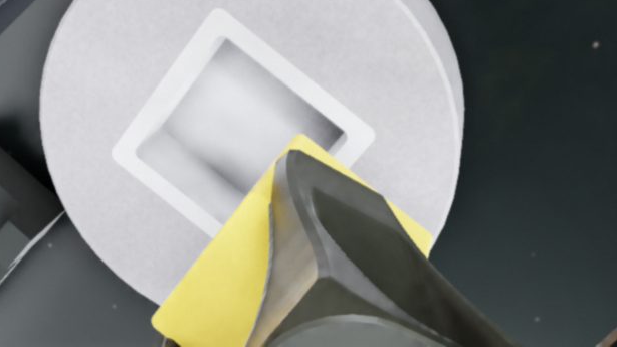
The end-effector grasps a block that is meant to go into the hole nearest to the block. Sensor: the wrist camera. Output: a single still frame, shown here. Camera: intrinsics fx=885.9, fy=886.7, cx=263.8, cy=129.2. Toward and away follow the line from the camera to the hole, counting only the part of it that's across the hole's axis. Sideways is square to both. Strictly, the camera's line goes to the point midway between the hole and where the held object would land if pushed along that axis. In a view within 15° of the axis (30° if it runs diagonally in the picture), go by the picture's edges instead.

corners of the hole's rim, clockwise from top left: (220, 32), (350, 136), (253, 249), (132, 153)

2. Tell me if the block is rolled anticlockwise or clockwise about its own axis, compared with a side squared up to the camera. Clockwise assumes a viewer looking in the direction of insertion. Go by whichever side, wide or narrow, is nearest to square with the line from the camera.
clockwise

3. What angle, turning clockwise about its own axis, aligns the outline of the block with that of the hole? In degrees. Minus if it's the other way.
1

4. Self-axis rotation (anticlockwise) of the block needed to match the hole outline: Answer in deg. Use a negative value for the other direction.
-1

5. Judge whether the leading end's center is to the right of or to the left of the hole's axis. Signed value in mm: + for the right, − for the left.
25.3

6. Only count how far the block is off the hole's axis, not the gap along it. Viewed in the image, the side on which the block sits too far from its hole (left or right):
Right
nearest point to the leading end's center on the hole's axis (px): (211, 177)
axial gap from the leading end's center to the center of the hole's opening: 19.8 mm

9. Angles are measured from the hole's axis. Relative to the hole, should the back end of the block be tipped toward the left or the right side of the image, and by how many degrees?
Toward the right side, 2 degrees
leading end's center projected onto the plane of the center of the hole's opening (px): (332, 204)
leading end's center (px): (315, 243)
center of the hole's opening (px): (237, 145)
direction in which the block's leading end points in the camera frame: [0.28, -0.31, 0.91]

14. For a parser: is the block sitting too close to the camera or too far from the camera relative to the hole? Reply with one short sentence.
It is too far from the camera.

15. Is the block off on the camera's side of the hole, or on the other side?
the other side
